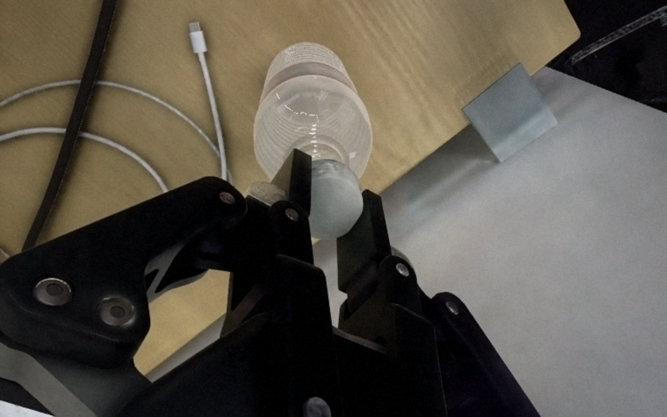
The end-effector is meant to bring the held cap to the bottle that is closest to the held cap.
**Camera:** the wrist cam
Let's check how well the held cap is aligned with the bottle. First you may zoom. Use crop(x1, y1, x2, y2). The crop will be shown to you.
crop(230, 70, 420, 260)
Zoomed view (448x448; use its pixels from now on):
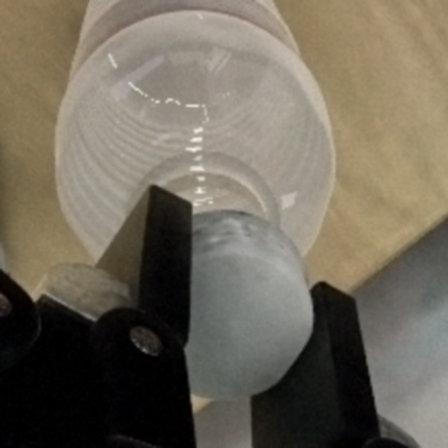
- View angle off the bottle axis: 23 deg

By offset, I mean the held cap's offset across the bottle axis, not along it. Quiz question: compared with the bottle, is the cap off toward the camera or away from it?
Toward it

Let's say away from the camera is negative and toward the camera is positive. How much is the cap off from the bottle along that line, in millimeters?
+4.5 mm
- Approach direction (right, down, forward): [-0.08, -0.47, 0.88]
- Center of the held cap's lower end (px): (220, 293)

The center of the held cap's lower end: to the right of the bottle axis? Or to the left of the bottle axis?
Right

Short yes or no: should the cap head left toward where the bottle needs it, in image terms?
Yes
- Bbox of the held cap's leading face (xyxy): [130, 209, 307, 372]
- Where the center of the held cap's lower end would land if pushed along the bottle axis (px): (209, 212)
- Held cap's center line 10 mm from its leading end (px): (227, 321)
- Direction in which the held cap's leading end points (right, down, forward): [-0.13, -0.45, 0.89]
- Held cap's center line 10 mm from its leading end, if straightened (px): (223, 322)
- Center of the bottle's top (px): (203, 235)
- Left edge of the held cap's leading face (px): (131, 306)
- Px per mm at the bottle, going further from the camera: 4.8
